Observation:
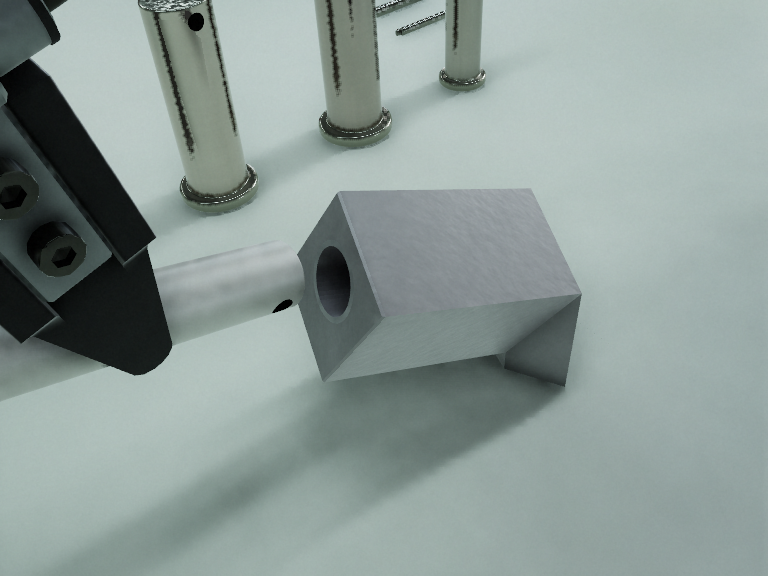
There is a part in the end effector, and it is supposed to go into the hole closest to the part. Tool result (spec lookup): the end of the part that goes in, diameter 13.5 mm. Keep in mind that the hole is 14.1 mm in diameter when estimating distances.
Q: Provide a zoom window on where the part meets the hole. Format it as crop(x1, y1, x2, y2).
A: crop(100, 100, 400, 400)
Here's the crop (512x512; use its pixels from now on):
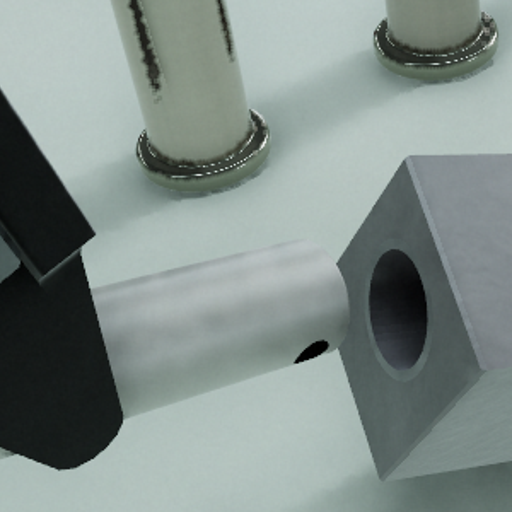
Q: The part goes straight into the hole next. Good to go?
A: No. Swing the part's tail end 9 degrees toward the top of the picture and 12 degrees away from the viewer, pivoting on its leading end. Shift the part 2.4 mm toward the bottom of the picture and 3.0 mm toward the viewer. Then push it straight in.
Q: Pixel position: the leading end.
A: (313, 296)
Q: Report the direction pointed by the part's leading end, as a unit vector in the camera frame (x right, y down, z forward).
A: [0.70, -0.23, 0.68]
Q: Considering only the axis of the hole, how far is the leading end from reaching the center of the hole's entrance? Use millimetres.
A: 9.1 mm
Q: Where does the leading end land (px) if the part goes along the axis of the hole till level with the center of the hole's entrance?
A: (383, 290)
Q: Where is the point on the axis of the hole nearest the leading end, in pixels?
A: (326, 316)
